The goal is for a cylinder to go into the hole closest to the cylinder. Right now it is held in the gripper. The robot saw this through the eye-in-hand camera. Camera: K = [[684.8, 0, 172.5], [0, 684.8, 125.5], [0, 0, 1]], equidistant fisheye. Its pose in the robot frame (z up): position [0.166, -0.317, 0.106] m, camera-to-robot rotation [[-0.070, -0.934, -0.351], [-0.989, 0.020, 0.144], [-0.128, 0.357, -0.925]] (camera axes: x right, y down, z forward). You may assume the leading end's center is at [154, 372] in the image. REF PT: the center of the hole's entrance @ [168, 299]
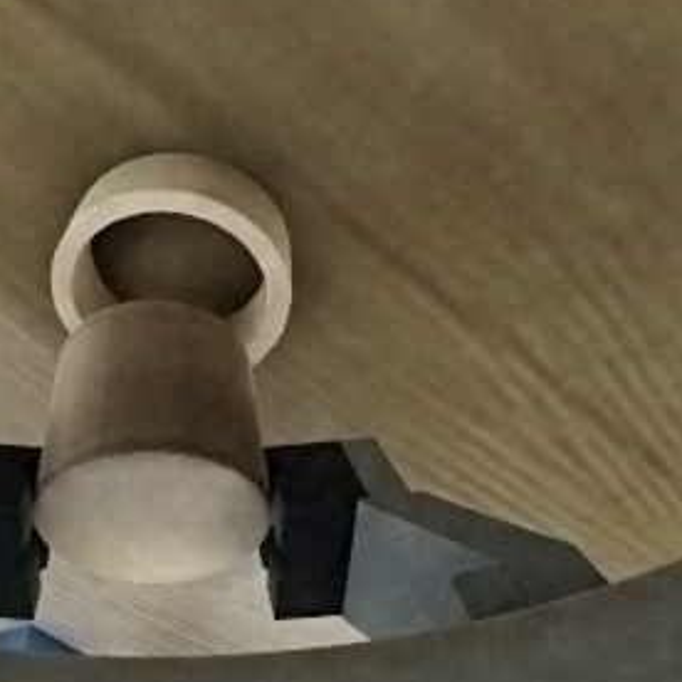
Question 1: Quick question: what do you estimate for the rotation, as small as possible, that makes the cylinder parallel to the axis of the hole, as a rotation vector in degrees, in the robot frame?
[-8, 1, 0]
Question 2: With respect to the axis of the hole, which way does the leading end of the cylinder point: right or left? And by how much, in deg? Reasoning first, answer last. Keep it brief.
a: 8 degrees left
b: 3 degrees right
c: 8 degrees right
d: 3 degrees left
Leading end at [154, 372]
20 mm back along its center line: [153, 473]
If it were straight, that would be at [131, 471]
The difference has a component of 21.7 px right
At about 7.74 px/mm, that's 21.7 / 7.74 = 2.8 mm
Its back end leans asin(2.8 / 20) = 8° that way, so its leading end points left
Answer: a
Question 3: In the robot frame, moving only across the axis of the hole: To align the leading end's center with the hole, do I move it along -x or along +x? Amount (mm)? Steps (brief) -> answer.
Move right ≈ -0.4 mm, along [-0.25, -0.97, 0.00]
Move farther from the camera ≈ -4.2 mm, along [-0.97, 0.25, 0.00]
x: -0.4 × -0.25 + -4.2 × -0.97 = 4.2 mm
Answer: +x, 4.2 mm
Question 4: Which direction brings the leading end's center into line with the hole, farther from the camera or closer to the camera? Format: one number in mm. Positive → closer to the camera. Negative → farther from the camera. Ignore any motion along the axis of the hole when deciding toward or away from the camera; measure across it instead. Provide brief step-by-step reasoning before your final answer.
Leading end at [154, 372], hole at [168, 299]
Gap along the axis ≈ 13.8 mm
Pushed straight in, it lands at [166, 319]
Its miss has a component of 19.9 px farther from the camera
Scale that way ≈ 4.74 px/mm
Offset = 19.9 / 4.74 = 4.2 mm
Answer: 4.2
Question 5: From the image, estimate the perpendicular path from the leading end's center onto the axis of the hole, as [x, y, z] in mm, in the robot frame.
[4.2, -0.7, 0.0]
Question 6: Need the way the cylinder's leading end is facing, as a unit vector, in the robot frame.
[0.02, 0.14, -0.99]
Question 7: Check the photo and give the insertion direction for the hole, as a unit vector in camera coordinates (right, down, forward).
[0.13, -0.36, 0.93]
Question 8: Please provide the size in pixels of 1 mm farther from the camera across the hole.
4.8
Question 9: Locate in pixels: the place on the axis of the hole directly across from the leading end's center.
[156, 352]
